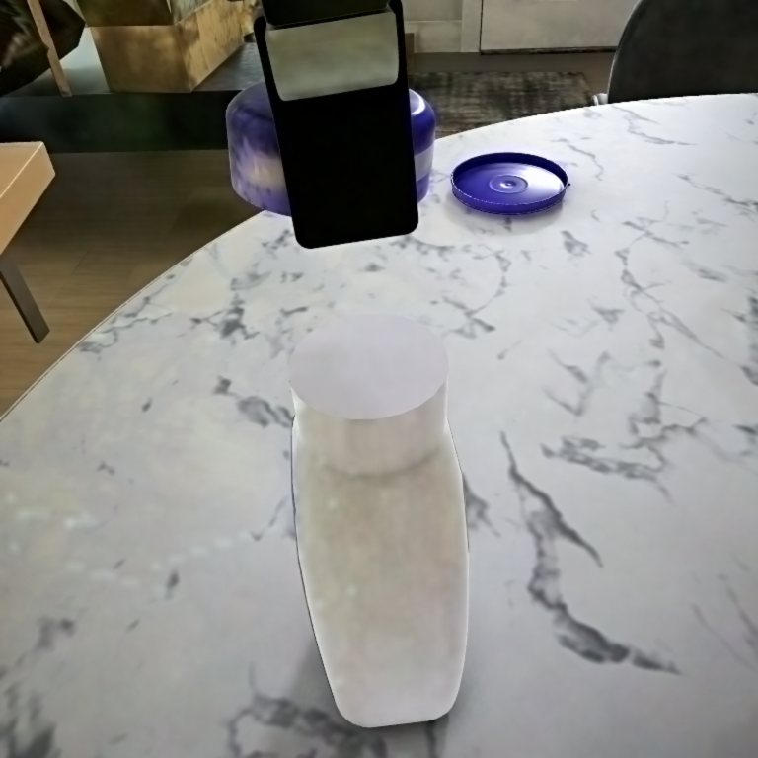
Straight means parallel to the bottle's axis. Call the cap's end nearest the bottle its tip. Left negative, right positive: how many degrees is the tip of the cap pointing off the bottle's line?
-6°

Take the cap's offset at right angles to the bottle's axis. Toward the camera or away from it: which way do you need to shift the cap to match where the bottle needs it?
Toward

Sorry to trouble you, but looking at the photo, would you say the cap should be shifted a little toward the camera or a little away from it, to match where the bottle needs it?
toward

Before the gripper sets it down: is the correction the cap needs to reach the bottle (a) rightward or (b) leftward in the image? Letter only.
a

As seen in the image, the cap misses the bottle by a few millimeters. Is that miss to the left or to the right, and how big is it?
To the left, 3.9 mm

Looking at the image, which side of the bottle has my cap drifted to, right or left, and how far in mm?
Left, 3.9 mm

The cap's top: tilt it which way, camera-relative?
Toward the camera.
